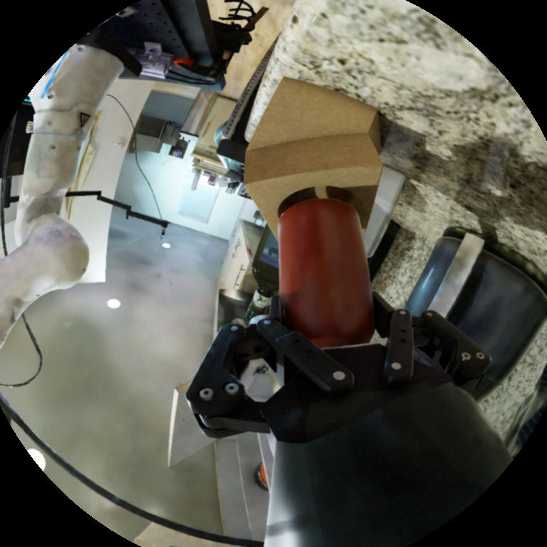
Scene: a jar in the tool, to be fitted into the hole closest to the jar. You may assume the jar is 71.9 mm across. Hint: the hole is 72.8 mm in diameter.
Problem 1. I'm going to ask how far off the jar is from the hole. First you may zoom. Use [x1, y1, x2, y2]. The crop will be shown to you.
[170, 130, 410, 370]
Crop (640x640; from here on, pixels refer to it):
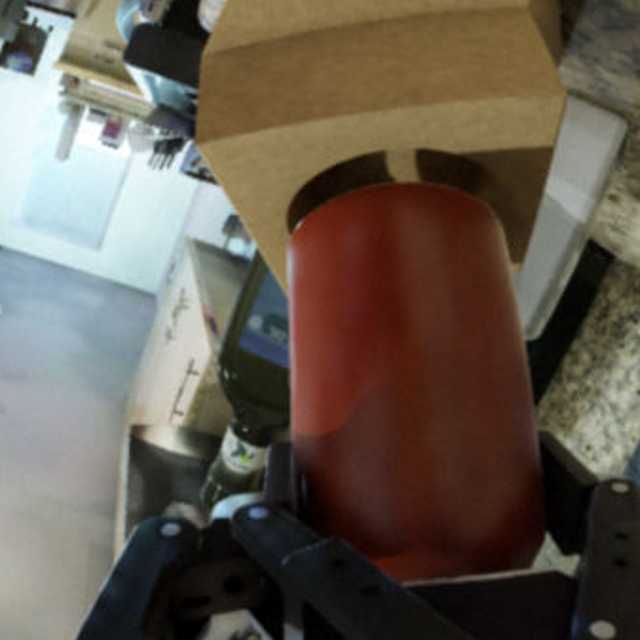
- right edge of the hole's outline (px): (504, 207)
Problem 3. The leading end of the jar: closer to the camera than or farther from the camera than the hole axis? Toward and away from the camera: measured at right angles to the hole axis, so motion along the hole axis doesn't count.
farther
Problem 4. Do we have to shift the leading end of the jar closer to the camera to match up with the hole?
yes
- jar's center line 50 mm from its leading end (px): (410, 385)
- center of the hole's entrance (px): (396, 218)
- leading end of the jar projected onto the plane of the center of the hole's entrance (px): (392, 225)
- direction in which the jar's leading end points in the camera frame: [-0.02, -0.96, 0.29]
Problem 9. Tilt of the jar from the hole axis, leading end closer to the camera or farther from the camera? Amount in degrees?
farther, 1°
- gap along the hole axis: 5.7 mm
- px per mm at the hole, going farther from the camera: 1.6
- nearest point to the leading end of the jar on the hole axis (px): (399, 233)
